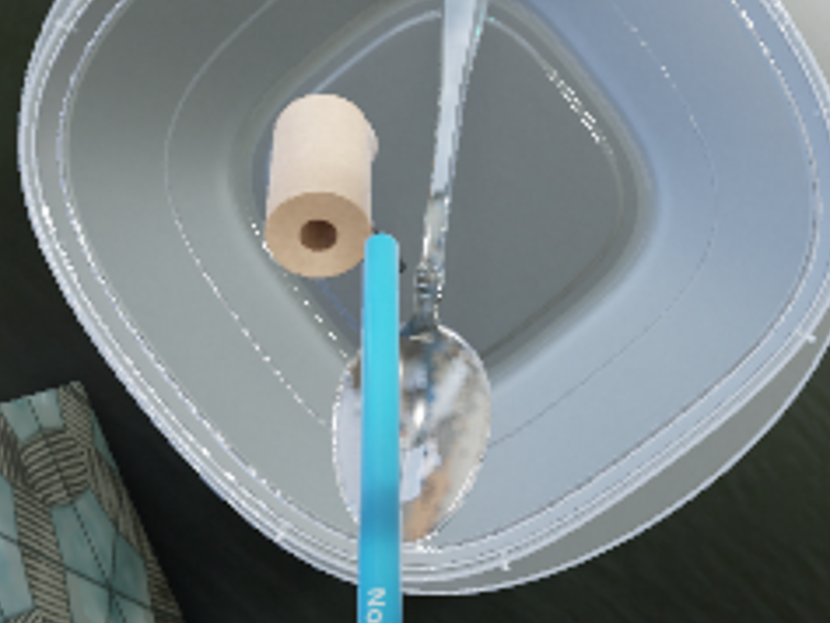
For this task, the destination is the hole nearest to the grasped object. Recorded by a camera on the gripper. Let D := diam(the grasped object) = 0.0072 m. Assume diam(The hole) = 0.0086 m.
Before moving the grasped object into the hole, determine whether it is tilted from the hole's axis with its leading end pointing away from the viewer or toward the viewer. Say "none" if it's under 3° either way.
toward
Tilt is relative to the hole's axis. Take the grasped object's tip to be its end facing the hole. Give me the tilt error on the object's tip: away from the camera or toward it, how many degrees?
Toward the camera, 5°
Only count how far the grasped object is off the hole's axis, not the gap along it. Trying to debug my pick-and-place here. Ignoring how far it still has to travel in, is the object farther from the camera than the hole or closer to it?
Closer
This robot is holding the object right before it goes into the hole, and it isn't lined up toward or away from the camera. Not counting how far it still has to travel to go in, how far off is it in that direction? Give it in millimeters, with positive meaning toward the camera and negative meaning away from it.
+3.2 mm
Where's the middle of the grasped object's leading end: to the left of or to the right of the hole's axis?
right
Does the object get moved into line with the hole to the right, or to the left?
left
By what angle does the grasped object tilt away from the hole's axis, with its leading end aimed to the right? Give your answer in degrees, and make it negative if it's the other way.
1
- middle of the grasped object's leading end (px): (381, 244)
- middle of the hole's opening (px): (318, 235)
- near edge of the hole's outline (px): (317, 219)
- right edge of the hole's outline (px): (337, 235)
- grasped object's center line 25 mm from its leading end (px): (380, 326)
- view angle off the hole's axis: 34°
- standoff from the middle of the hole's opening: 8.1 mm
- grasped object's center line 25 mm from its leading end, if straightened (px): (384, 317)
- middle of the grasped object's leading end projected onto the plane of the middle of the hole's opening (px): (380, 223)
